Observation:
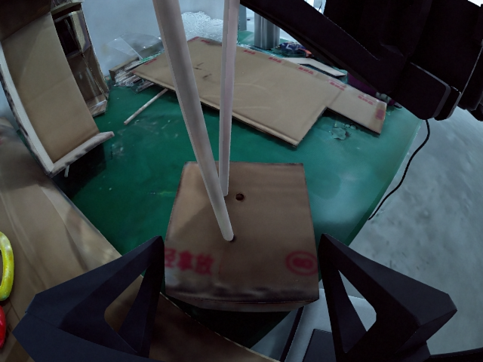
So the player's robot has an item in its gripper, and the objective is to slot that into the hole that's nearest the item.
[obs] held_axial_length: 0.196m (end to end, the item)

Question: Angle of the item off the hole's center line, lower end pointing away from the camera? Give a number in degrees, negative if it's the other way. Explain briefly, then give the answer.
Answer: If it were straight, the item would be seen about 36° from end-on
It's seen about 39° from end-on
Its back end leans 39 - 36 = 3° away from the camera, so its lower end points towards the camera
Final answer: -3
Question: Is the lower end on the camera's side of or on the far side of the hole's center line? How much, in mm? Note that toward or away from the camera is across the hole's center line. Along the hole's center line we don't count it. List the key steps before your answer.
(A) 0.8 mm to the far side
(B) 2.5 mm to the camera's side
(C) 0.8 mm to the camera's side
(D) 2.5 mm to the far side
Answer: Lower end at (223, 193), hole at (239, 197)
Gap along the axis ≈ 0.6 mm
Pushed straight in, it lands at (223, 194)
Its miss has a component of 4.0 px away from the camera
Scale that way ≈ 1.57 px/mm
Offset = 4.0 / 1.57 = 2.5 mm
Final answer: D
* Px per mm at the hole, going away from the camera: 1.6
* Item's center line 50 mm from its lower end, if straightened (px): (212, 110)
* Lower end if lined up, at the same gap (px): (239, 196)
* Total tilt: 6 deg
